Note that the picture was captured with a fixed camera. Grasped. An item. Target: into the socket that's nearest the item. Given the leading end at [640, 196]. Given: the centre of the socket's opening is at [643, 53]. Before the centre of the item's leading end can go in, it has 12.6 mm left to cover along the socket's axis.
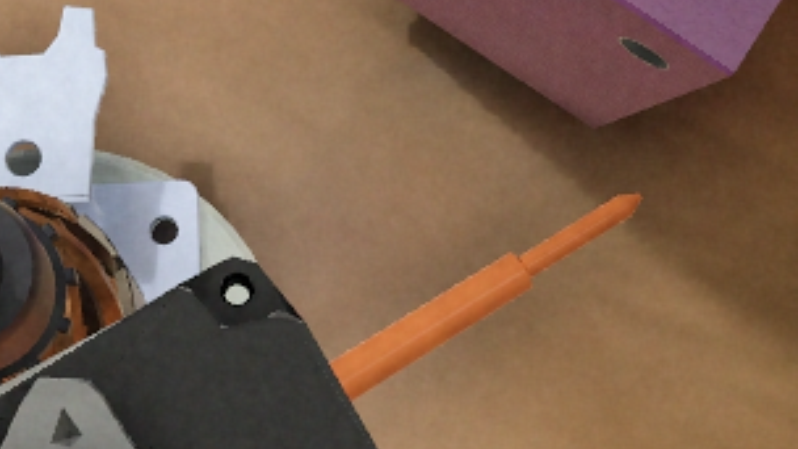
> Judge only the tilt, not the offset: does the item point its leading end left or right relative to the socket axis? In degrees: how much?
25° right
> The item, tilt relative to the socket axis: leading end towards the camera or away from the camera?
away
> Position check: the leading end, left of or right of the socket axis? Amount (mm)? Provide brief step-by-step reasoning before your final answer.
Leading end at [640, 196], socket at [643, 53]
Gap along the axis ≈ 12.6 mm
Pushed straight in, it lands at [703, 96]
Its miss has a component of 73.8 px right
Scale that way ≈ 9.6 px/mm
Offset = 73.8 / 9.6 = 7.7 mm
So: 7.7 mm right
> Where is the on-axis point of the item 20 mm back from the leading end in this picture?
[479, 295]
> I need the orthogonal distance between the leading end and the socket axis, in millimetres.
8.1
